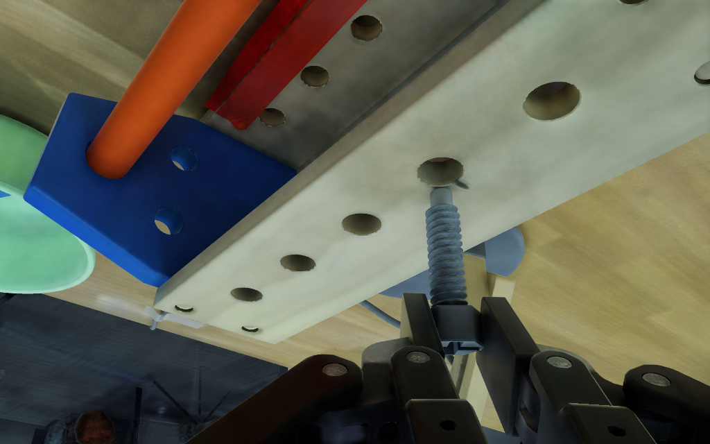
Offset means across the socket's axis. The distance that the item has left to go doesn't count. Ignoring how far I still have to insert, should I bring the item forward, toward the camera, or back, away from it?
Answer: I should bring it forward.

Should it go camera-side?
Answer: Yes.

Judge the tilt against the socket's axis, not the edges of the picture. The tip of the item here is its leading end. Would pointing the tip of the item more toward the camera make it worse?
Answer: Yes
